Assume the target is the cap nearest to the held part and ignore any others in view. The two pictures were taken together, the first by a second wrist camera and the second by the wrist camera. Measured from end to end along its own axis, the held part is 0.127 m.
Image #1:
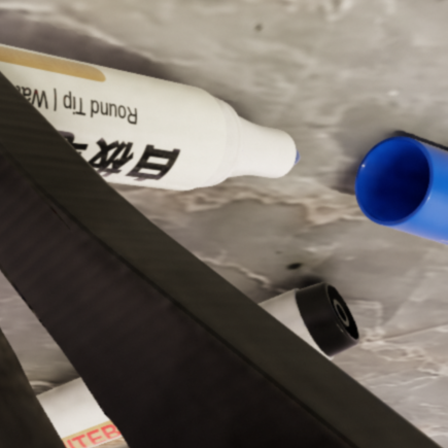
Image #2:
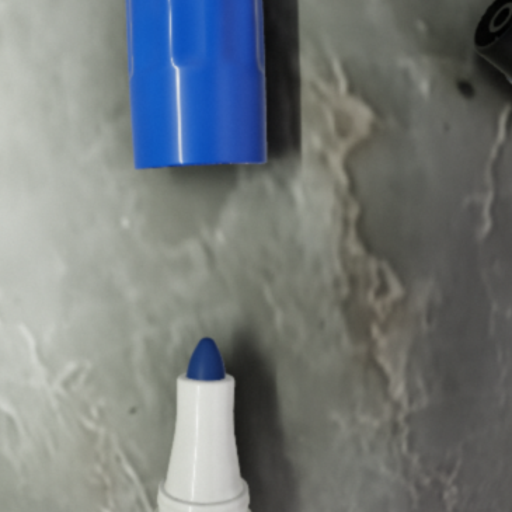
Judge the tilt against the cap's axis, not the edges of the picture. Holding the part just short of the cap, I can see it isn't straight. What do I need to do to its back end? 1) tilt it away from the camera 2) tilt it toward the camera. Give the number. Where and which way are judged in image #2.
1
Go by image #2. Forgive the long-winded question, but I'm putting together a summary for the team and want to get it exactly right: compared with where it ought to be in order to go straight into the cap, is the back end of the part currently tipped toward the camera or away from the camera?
Toward
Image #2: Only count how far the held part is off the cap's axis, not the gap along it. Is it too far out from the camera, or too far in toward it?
Too far in toward the camera, 2.0 mm.
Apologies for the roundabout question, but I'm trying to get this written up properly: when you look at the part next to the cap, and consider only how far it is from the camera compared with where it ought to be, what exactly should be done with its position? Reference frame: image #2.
Move it farther from the camera
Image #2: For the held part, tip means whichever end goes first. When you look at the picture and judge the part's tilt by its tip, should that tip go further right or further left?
The tip should go further left.
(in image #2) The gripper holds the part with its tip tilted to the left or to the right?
The tip is tilted to the right.
